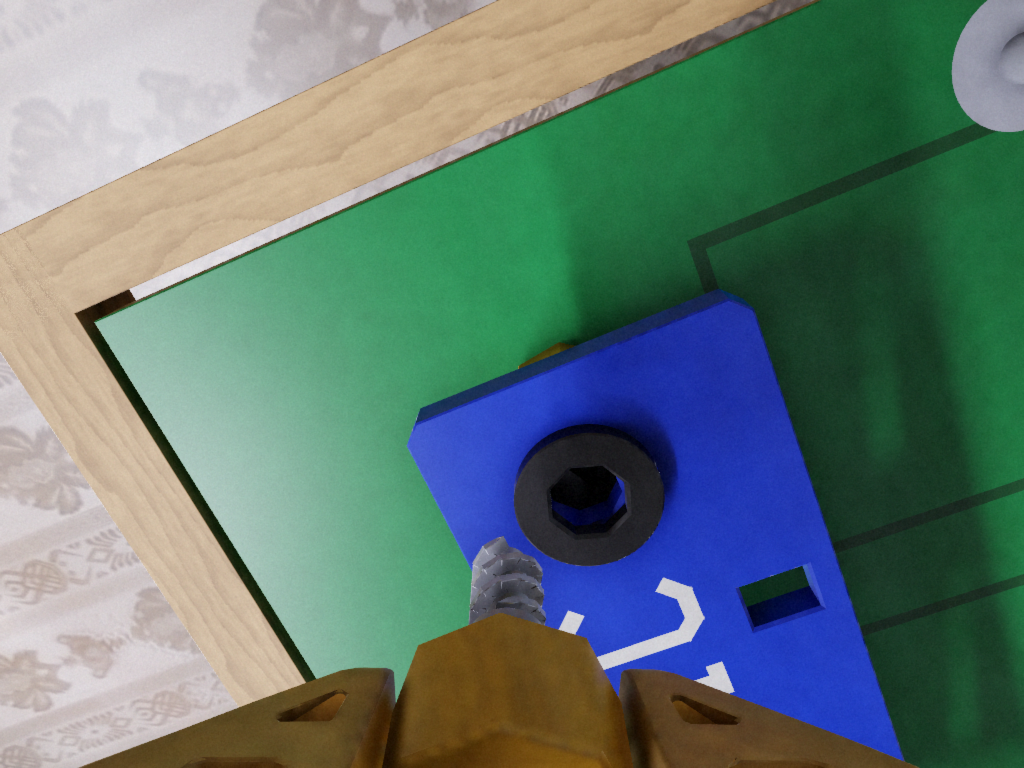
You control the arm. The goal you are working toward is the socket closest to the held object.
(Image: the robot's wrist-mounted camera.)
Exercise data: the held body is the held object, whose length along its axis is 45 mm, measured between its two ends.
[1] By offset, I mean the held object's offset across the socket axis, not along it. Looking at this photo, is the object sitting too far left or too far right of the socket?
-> It's sitting too far left.
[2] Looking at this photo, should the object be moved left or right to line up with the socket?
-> It should be moved right.
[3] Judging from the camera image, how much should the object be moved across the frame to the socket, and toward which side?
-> 13 mm toward the right
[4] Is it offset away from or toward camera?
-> Away
